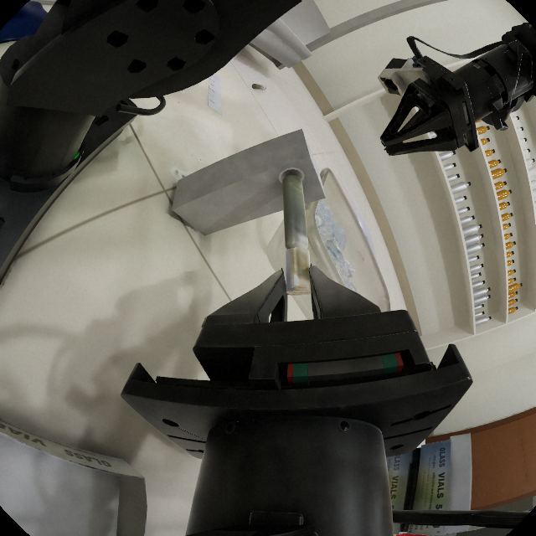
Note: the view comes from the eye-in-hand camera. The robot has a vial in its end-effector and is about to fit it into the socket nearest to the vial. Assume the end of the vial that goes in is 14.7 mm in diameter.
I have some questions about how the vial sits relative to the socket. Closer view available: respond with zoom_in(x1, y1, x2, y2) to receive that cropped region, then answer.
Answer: zoom_in(230, 160, 340, 270)
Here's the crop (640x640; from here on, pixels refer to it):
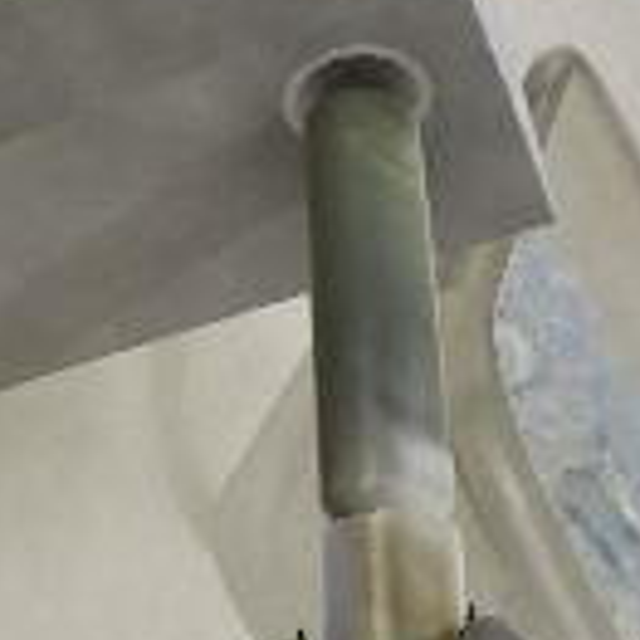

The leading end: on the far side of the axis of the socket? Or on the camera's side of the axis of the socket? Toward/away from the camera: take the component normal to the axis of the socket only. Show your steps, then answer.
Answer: Leading end at [358, 120], socket at [357, 99]
Gap along the axis ≈ 1.3 mm
Pushed straight in, it lands at [357, 113]
Its miss has a component of 13.1 px away from the camera
Scale that way ≈ 5.68 px/mm
Offset = 13.1 / 5.68 = 2.3 mm
So: Far side

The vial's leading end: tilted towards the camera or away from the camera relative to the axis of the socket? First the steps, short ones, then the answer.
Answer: Leading end at [358, 120]
50 mm back along its center line: [385, 485]
If it were straight, that would be at [411, 459]
The difference has a component of 25.5 px away from the camera
At about 4.86 px/mm, that's 25.5 / 4.86 = 5.2 mm
Its rear end leans asin(5.2 / 50) = 6° that way, so its leading end points towards the camera
So: Towards

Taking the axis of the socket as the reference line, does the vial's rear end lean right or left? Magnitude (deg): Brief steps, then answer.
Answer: Leading end at [358, 120]
50 mm back along its center line: [385, 485]
If it were straight, that would be at [411, 459]
The difference has a component of 29.7 px left
At about 9.43 px/mm, that's 29.7 / 9.43 = 3.1 mm
Its rear end leans asin(3.1 / 50) = 4° that way, so its leading end points right
So: Left, 4°

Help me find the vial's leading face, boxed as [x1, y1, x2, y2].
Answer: [300, 83, 416, 155]

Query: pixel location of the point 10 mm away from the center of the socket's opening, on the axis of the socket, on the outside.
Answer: [367, 157]

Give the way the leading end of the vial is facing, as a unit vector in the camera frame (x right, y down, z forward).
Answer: [-0.01, -0.95, 0.32]

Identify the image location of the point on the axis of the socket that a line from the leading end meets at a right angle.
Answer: [359, 107]

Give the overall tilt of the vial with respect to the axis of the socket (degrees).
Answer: 7°
